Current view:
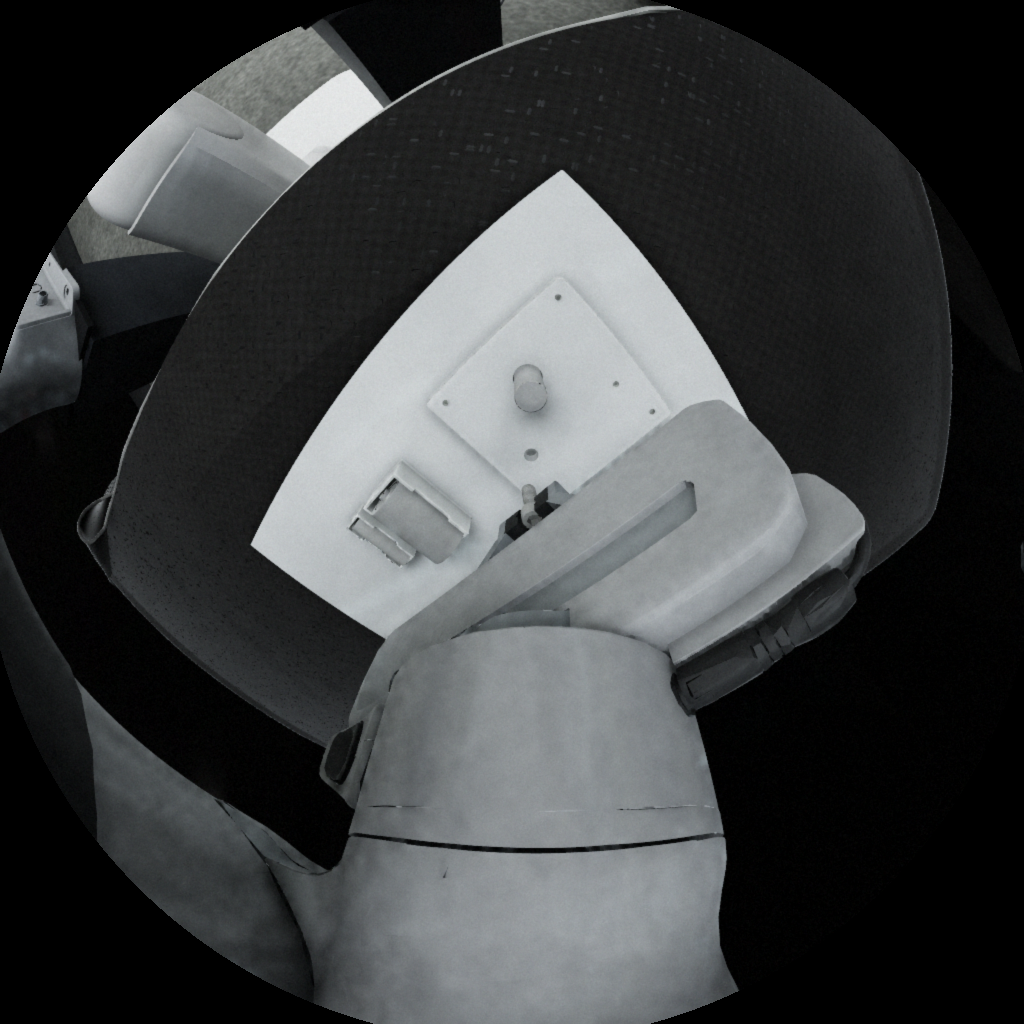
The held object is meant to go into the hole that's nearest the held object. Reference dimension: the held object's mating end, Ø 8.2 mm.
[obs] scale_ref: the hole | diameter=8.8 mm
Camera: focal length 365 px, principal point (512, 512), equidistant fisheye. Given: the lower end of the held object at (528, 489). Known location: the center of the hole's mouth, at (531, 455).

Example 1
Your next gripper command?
Swing the held object's tail end 4° to the left and 5° toward the viewer, pivoting on its leading end. Move the held object 3.5 mm to the right and 9.3 mm toward the viewer. Then push it straight in.
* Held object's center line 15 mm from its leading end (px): (531, 505)
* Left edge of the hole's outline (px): (524, 455)
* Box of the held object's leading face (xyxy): [521, 483, 535, 495]
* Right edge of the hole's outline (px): (538, 454)
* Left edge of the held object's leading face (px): (521, 490)
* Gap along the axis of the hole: 27.5 mm
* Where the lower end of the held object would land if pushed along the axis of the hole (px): (526, 468)
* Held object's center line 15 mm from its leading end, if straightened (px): (529, 503)
